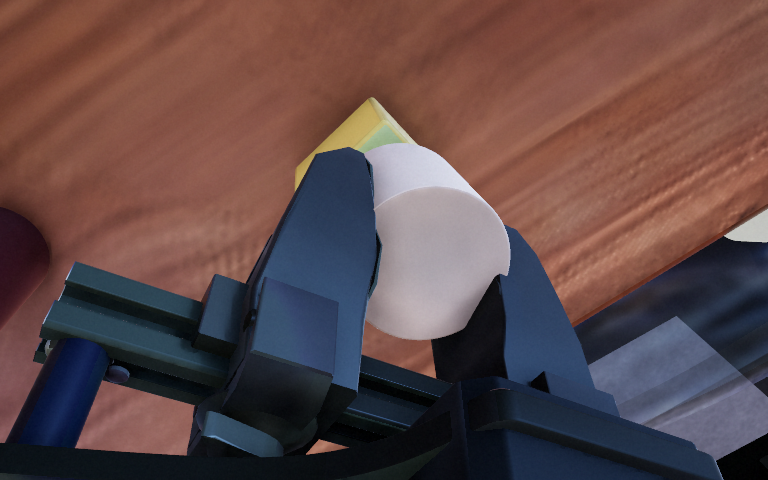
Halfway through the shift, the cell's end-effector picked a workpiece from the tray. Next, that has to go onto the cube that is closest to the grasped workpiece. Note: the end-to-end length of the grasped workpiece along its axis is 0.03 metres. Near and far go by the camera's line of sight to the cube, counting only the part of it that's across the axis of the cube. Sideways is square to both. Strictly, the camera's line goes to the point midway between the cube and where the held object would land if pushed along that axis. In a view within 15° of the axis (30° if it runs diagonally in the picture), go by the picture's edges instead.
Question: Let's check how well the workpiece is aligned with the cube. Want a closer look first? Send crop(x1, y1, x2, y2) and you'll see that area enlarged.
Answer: crop(200, 40, 520, 360)
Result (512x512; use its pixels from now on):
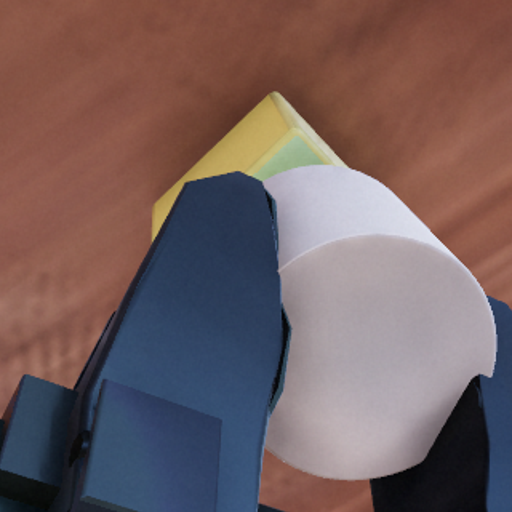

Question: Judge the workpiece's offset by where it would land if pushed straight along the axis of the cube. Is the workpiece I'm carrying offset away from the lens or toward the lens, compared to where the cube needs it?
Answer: It's offset toward the lens.

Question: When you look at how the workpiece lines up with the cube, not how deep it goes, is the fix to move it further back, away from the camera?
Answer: Yes

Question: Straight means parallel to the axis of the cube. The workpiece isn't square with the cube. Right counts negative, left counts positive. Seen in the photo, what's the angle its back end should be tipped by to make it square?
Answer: 2°

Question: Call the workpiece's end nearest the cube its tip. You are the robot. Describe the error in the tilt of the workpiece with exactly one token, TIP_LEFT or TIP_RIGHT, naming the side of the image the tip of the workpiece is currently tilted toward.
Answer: TIP_LEFT

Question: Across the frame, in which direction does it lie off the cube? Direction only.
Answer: right

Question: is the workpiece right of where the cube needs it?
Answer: yes

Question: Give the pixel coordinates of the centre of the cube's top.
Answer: (292, 267)

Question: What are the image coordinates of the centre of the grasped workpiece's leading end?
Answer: (315, 270)

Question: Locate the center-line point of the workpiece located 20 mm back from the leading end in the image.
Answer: (347, 327)

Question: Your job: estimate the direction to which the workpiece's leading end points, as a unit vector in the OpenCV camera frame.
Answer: [-0.16, -0.37, 0.91]

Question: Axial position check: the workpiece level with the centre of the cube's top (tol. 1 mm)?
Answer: No

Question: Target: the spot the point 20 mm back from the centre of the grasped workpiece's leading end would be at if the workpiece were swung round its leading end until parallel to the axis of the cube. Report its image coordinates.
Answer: (340, 328)

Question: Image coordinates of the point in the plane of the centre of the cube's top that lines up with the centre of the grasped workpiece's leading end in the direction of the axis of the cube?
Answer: (305, 245)
